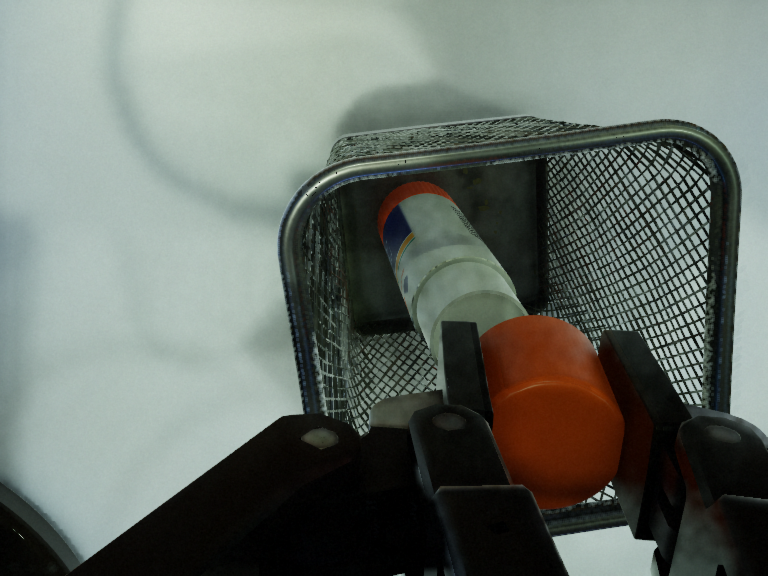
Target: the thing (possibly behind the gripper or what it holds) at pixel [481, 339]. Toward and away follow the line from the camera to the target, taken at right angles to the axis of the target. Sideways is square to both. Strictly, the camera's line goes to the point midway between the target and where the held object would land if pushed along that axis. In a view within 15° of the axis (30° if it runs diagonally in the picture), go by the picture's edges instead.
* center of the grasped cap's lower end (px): (530, 377)
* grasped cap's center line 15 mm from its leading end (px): (541, 416)
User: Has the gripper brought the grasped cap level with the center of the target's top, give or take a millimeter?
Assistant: no
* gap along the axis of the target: 26 mm
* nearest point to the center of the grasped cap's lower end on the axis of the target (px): (510, 392)
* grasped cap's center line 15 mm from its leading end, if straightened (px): (553, 413)
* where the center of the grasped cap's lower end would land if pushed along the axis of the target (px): (499, 325)
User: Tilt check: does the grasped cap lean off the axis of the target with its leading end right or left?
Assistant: right
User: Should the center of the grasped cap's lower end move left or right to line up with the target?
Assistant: left
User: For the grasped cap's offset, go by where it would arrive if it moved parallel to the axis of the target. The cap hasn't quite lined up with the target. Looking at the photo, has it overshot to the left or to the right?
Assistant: It has overshot to the right.
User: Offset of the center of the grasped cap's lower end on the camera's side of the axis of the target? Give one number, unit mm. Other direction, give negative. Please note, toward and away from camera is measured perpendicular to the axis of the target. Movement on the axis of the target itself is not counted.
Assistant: 1
